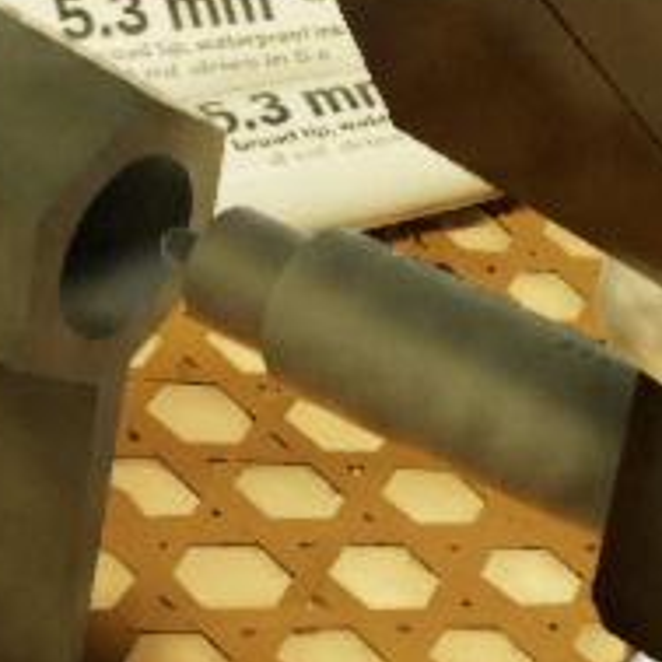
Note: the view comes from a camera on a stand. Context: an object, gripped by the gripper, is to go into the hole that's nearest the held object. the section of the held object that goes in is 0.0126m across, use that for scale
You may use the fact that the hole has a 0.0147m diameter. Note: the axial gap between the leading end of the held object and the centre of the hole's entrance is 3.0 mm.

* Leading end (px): [166, 239]
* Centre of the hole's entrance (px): [127, 248]
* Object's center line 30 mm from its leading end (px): [517, 407]
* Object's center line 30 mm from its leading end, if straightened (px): [529, 446]
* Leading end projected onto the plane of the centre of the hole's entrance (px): [130, 219]
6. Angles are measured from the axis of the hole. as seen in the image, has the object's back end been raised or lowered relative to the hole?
it's been raised.
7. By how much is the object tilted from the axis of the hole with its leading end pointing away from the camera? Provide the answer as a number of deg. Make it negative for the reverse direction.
9
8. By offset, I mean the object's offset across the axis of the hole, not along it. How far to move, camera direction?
1.5 mm away from the camera.
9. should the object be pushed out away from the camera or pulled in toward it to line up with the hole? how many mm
pushed out away from the camera, 1.5 mm
